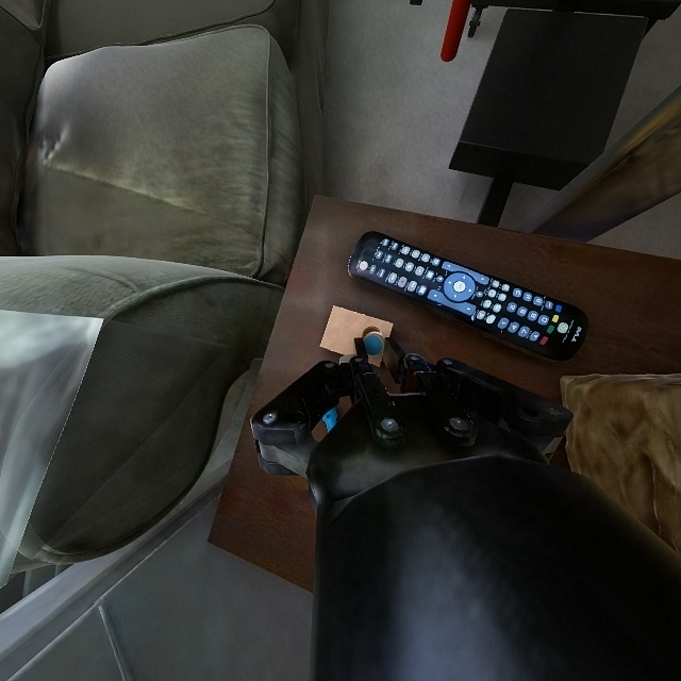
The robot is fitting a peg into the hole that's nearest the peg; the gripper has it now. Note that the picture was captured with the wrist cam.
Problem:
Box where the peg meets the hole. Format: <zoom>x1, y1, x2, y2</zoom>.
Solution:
<zoom>310, 300, 420, 410</zoom>
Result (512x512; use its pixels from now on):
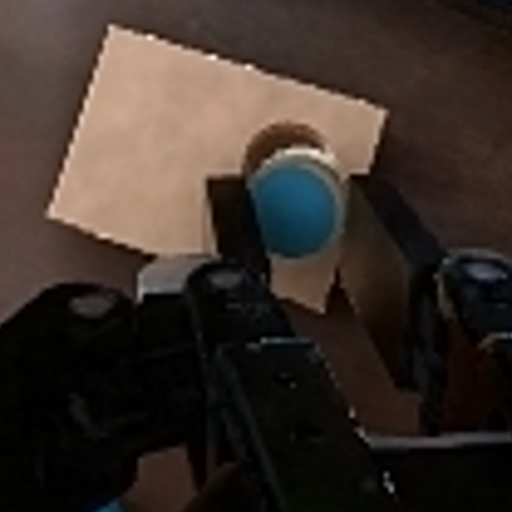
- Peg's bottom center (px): (300, 194)
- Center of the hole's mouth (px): (288, 169)
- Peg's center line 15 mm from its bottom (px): (296, 204)
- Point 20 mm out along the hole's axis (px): (290, 156)
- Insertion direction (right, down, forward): [0.13, 0.09, 0.99]

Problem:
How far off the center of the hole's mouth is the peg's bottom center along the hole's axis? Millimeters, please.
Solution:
Unclear from nearly end-on: roughly 0 to 14 mm. A side view would help.
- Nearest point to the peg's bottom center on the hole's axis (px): (288, 164)
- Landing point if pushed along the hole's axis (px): (298, 197)

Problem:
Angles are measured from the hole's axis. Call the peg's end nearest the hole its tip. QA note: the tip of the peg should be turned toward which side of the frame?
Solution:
Left

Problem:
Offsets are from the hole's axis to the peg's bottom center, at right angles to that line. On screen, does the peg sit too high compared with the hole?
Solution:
No

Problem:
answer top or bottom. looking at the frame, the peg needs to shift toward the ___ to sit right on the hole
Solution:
top

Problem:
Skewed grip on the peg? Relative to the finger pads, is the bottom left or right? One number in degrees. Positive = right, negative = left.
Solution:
13.5

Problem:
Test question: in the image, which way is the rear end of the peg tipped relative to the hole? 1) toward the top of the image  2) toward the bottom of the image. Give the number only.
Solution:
2

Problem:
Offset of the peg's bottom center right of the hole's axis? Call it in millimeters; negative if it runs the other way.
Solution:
2

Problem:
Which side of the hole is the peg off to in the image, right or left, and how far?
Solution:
Right, 2 mm
